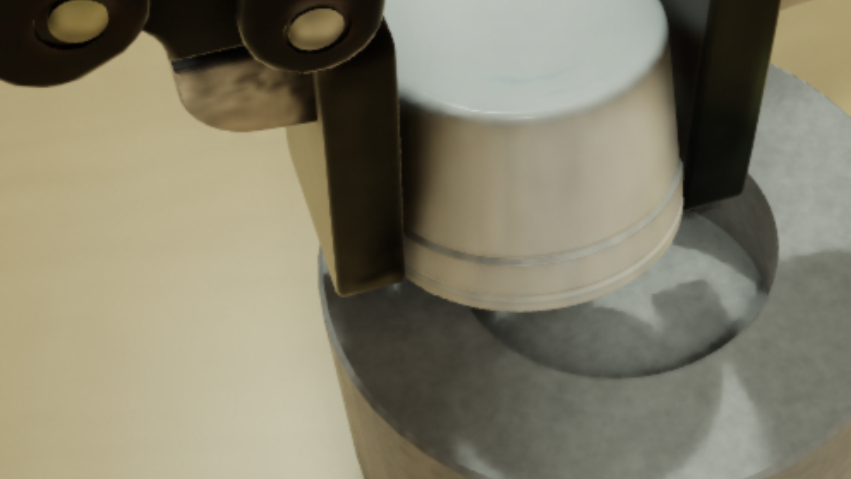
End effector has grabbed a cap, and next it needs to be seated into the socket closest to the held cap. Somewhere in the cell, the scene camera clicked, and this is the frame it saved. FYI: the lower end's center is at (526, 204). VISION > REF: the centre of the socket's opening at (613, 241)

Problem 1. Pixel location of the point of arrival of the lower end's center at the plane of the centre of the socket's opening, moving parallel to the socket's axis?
(530, 263)
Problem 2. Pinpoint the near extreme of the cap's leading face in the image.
(527, 314)
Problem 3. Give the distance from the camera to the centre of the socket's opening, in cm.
19.4 cm
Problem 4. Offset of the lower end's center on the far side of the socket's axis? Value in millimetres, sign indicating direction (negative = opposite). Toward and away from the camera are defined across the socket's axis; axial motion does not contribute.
-3
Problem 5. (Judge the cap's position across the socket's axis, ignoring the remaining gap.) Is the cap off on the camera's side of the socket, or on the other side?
the camera's side
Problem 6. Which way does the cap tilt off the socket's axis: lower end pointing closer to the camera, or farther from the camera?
closer
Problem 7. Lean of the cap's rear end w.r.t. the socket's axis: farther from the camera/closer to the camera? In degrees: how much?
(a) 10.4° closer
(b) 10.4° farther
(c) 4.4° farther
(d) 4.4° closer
b
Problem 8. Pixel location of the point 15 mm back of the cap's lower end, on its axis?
(519, 90)
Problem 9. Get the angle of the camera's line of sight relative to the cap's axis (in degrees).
49.1
